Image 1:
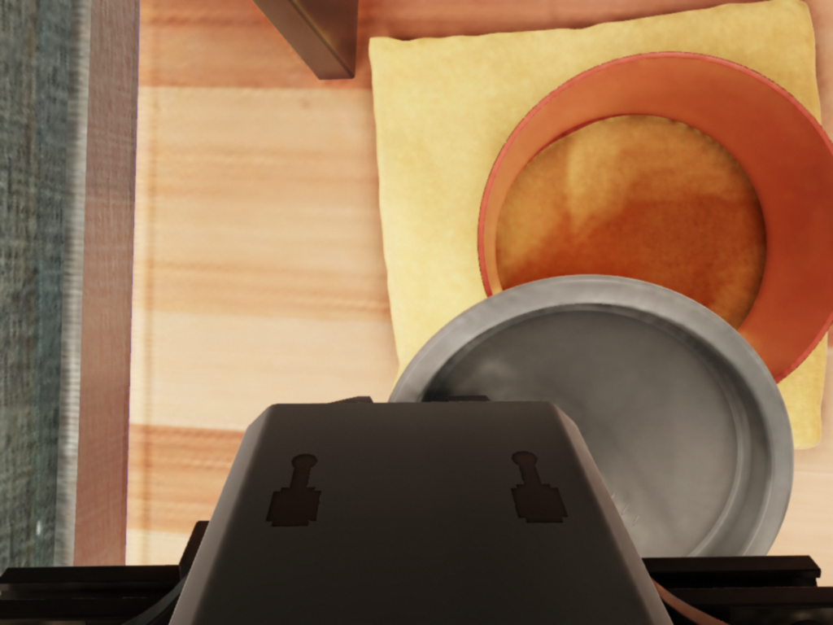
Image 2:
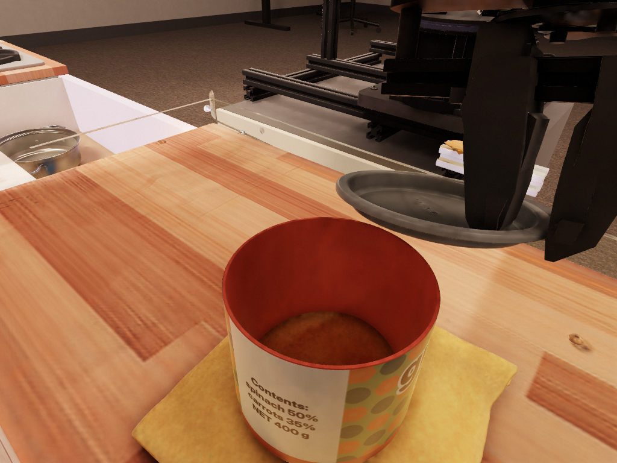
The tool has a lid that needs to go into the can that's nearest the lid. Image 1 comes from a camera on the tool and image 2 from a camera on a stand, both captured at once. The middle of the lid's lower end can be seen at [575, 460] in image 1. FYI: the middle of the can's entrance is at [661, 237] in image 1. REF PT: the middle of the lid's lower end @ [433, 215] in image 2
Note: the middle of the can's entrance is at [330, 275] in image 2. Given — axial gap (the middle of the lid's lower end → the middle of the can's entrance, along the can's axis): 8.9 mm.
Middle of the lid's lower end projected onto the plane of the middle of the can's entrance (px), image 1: [573, 449]
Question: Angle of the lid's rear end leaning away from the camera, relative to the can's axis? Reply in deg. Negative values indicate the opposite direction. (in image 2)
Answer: 15
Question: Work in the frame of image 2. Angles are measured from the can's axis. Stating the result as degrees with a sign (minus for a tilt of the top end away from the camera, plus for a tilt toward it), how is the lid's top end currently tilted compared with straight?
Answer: -15°
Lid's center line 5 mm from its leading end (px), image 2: [436, 200]
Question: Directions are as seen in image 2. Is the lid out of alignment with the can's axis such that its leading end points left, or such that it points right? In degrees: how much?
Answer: Left, 1 degree
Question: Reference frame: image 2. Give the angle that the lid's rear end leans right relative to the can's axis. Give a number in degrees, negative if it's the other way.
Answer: 1
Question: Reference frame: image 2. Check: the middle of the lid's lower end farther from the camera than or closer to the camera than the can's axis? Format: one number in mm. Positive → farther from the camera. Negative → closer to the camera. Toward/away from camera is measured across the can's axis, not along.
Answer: 28.8
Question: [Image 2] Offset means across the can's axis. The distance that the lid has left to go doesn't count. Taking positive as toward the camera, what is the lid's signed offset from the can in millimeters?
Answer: -28.8 mm
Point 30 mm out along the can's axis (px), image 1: [693, 228]
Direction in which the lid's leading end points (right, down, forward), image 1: [0.06, -0.29, 0.96]
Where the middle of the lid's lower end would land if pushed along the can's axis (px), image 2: [427, 236]
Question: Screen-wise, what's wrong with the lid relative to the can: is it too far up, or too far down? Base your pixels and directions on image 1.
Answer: It's too far down on the screen.
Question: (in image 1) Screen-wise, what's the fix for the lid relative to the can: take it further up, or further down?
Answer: Take it further up on the screen.
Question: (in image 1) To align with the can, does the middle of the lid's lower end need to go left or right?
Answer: Right
